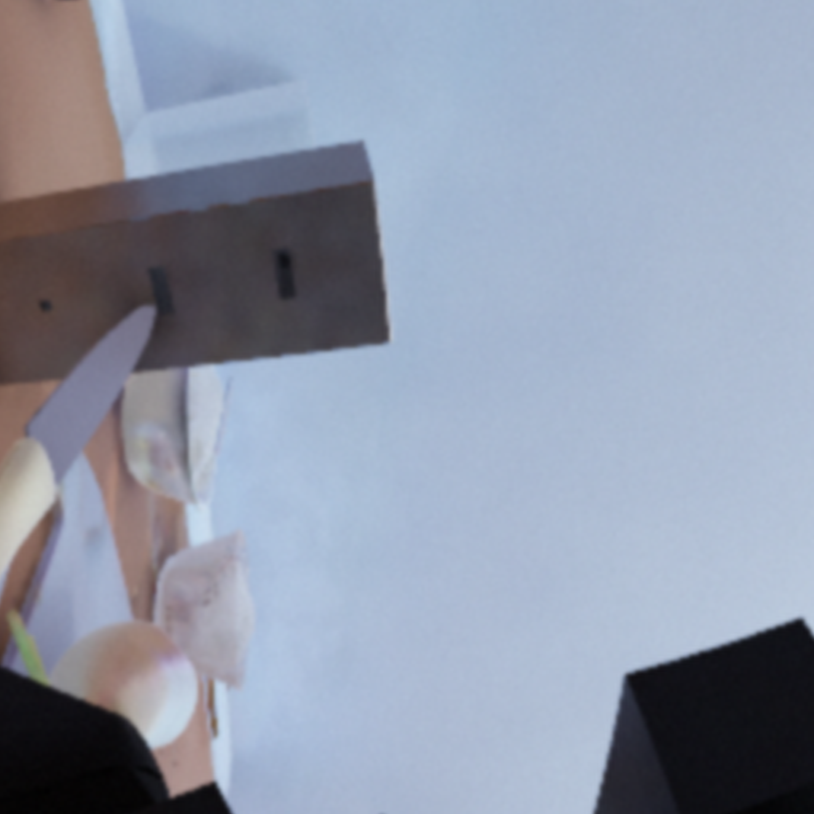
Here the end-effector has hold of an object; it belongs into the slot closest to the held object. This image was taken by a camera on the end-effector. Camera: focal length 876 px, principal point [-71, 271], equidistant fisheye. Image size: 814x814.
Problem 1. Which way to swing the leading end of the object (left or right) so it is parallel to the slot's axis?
left
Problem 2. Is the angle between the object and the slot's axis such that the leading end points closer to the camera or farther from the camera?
farther
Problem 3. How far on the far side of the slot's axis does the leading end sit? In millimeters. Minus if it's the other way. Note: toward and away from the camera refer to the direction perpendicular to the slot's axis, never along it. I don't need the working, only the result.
4.1
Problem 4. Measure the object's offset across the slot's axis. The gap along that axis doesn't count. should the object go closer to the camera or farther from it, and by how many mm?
closer to the camera, 4.1 mm
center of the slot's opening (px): [161, 291]
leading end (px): [154, 308]
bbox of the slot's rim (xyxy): [147, 265, 175, 315]
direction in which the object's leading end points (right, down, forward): [0.49, -0.34, 0.80]
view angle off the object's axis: 28°
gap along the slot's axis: 5.1 mm
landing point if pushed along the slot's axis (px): [156, 300]
